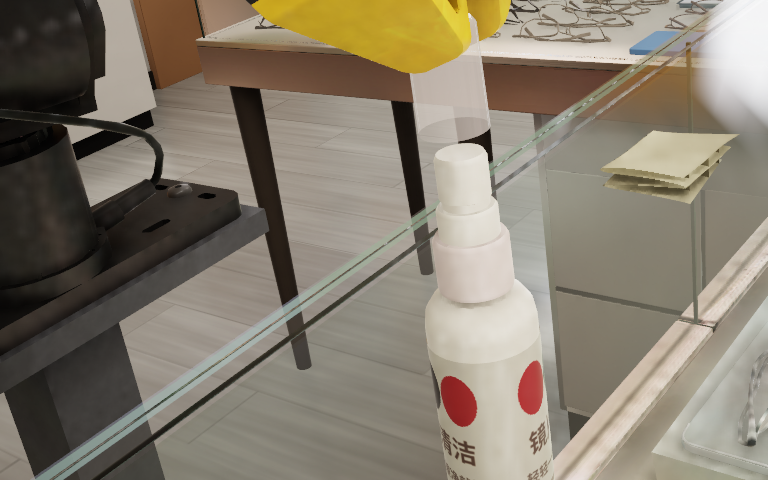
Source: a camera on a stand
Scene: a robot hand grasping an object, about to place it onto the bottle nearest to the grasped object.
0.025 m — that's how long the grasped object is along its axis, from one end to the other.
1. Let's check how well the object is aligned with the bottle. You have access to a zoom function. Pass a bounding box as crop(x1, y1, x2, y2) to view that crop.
crop(320, 10, 540, 230)
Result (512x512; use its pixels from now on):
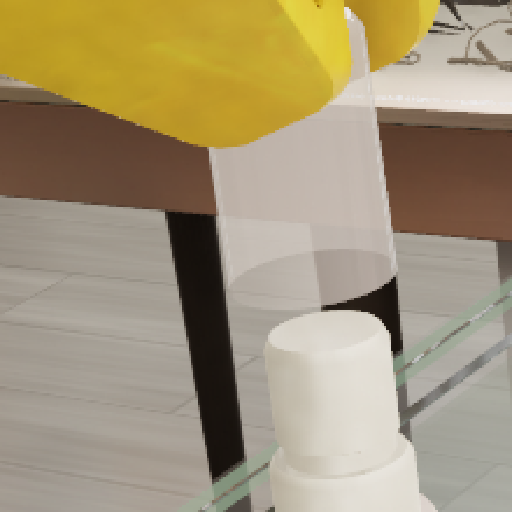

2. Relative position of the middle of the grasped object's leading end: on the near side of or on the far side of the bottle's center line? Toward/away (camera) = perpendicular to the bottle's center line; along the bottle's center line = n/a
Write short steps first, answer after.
Bottom at [312, 278], bottle at [325, 331]
Gap along the axis ≈ 8.2 mm
Pushed straight on, it lands at [322, 357]
Its miss has a component of 25.8 px to the near side
Scale that way ≈ 3.6 px/mm
Offset = 25.8 / 3.6 = 7.2 mm
Answer: Near side

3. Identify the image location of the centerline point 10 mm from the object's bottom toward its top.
[298, 179]

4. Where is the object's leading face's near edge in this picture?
[316, 307]

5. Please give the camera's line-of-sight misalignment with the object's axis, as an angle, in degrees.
71°

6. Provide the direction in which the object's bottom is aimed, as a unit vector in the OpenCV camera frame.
[0.16, 0.90, 0.41]

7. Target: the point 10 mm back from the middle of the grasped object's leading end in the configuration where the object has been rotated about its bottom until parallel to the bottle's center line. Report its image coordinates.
[299, 179]
